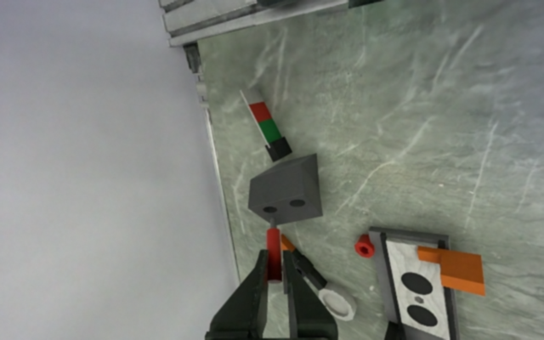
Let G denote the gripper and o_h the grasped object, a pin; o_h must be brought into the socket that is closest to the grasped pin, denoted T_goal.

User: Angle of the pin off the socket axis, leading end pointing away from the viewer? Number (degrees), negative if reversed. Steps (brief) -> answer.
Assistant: If it were straight, the pin would be seen about 66° from end-on
It's seen about 63° from end-on
Its tail end leans 66 - 63 = 3° toward the viewer, so its leading end points away from the viewer
Answer: +3

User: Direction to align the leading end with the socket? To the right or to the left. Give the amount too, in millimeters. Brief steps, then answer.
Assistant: Leading end at x=273, y=217, socket at x=270, y=209
Gap along the axis ≈ 10.4 mm
Pushed straight in, it lands at x=273, y=207
Its miss has a component of 3.4 px to the right
Scale that way ≈ 1.01 px/mm
Offset = 3.4 / 1.01 = 3.4 mm
Answer: Left, 3.4 mm

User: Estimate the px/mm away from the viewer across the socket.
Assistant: 0.4

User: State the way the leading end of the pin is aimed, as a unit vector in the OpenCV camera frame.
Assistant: [-0.01, -0.76, 0.65]

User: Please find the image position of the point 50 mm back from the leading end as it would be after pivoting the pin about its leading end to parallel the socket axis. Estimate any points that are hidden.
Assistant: x=272, y=275

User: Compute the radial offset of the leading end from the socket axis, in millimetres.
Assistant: 5.5 mm
